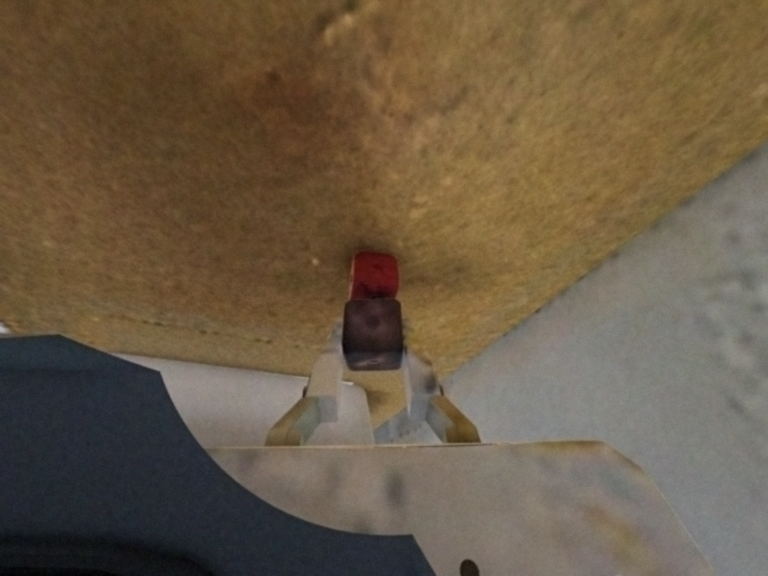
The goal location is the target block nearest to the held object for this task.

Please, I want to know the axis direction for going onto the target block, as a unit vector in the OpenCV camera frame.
[-0.04, -0.77, 0.64]

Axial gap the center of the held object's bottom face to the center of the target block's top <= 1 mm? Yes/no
No

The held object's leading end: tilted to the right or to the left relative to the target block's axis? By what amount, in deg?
Right, 1.1°

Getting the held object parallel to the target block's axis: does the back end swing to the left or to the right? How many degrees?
Right, 1.1°

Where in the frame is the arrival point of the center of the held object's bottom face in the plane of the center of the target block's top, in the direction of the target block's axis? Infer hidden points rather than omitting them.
[373, 294]

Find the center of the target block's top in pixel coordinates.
[373, 298]

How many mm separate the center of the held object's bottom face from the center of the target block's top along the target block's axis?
15.0 mm

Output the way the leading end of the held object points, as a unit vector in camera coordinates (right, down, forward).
[-0.02, -0.81, 0.58]

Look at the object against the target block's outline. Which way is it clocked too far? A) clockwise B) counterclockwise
B

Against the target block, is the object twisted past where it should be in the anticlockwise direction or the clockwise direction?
anticlockwise

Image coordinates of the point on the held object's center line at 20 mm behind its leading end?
[373, 338]

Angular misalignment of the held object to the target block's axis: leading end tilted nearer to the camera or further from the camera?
Nearer

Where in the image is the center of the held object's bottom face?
[373, 311]

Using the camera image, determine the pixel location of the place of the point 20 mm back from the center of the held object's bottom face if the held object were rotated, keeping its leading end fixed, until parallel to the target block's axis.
[374, 337]

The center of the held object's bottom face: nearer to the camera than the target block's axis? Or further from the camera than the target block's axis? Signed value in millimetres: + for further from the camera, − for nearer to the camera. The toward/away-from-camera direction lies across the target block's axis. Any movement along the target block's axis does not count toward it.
-5.4
